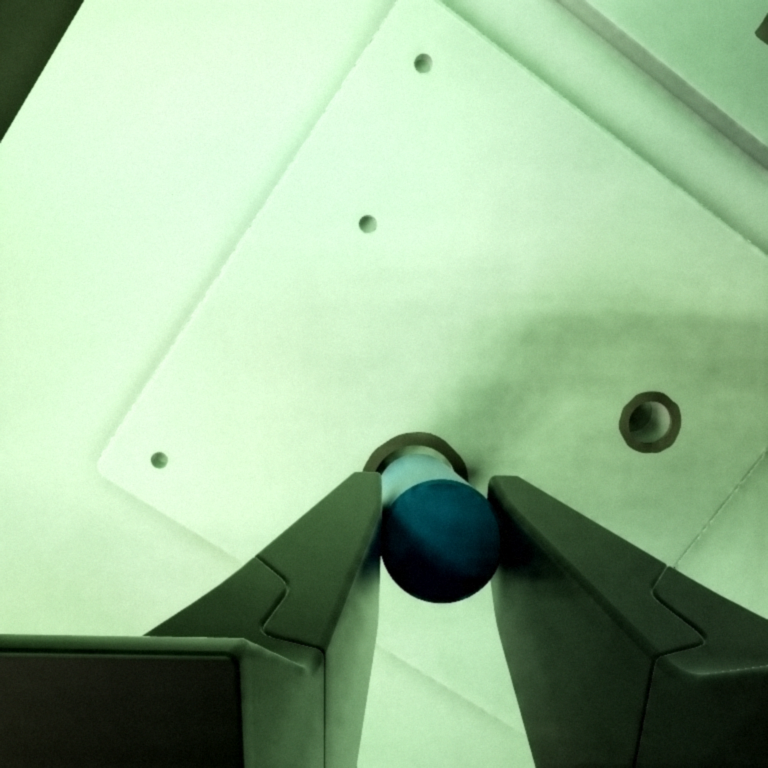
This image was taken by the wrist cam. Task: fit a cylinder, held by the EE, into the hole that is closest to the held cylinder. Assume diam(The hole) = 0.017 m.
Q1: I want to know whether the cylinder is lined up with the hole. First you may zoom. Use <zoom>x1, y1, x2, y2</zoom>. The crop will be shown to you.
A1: <zoom>280, 398, 650, 768</zoom>
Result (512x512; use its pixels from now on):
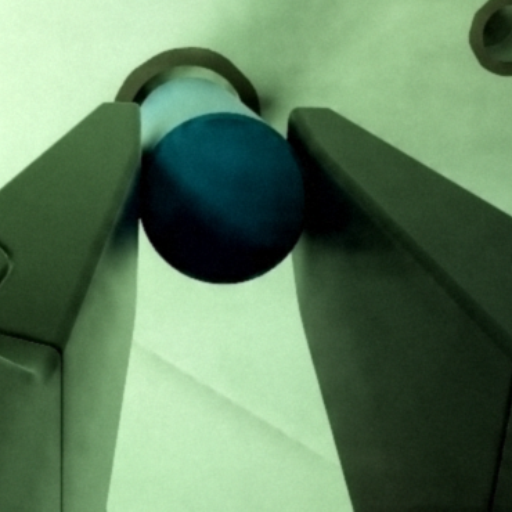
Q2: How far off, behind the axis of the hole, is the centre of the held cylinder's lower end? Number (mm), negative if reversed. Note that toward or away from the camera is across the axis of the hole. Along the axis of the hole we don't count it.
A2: 0
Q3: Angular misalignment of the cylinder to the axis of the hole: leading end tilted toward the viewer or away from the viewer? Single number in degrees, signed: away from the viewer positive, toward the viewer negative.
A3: 13
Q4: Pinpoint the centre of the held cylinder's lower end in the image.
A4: (190, 133)
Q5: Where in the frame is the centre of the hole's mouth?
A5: (186, 122)
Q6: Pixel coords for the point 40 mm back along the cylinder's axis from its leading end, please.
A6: (215, 179)
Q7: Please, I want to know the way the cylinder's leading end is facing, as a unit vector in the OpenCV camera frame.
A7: [-0.02, 0.03, 1.00]
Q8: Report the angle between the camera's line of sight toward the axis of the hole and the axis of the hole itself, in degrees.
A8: 19°
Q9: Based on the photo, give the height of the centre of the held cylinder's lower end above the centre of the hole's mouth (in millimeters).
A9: 4 mm
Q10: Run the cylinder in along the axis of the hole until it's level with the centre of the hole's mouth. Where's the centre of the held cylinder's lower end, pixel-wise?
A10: (187, 123)
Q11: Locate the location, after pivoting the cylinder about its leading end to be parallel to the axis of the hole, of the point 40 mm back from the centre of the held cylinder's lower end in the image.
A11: (225, 263)
